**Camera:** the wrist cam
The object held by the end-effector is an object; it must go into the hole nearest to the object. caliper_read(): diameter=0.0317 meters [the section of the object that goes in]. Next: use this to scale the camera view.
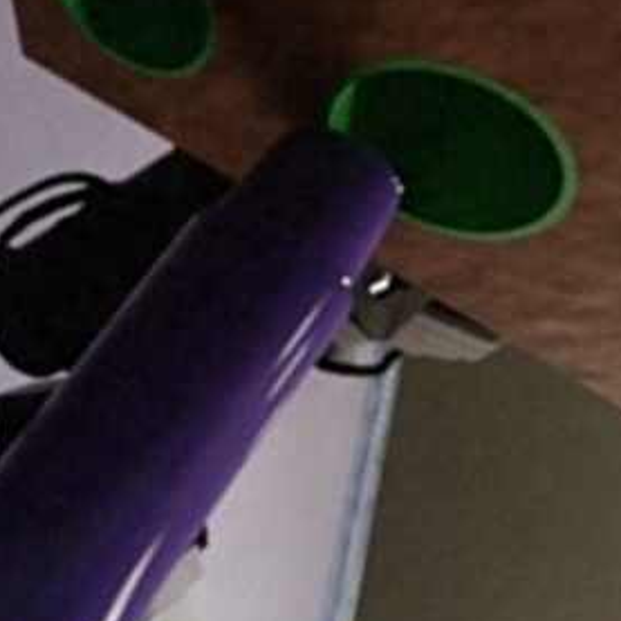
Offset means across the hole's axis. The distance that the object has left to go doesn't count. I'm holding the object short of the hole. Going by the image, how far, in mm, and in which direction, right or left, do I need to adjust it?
11.7 mm, right
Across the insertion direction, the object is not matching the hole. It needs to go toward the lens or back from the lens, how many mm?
Toward the lens, 9.7 mm.
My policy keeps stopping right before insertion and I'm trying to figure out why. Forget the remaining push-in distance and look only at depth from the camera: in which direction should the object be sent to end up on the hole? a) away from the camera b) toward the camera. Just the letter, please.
b
